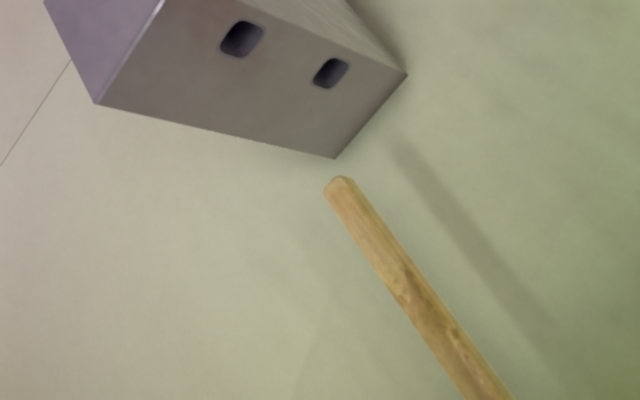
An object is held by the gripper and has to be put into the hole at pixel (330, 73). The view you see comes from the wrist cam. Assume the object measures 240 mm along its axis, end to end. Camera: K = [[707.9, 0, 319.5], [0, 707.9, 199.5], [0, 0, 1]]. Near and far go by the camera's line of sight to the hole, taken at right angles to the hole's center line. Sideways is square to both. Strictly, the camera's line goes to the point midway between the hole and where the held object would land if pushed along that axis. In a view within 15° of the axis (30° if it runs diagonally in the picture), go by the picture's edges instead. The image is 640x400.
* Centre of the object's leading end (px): (335, 183)
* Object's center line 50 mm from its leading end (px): (455, 351)
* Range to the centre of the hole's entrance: 19.0 cm
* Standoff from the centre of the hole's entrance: 28 mm
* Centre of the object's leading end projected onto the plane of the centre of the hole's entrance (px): (283, 109)
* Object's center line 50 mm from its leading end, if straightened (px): (452, 351)
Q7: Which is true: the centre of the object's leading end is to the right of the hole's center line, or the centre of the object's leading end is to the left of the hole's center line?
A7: Left
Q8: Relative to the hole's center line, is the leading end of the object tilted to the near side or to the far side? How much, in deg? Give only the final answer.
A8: Near side, 2.4 degrees
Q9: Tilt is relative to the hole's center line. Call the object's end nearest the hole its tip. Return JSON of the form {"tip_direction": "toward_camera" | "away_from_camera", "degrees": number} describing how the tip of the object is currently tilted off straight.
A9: {"tip_direction": "toward_camera", "degrees": 2.4}
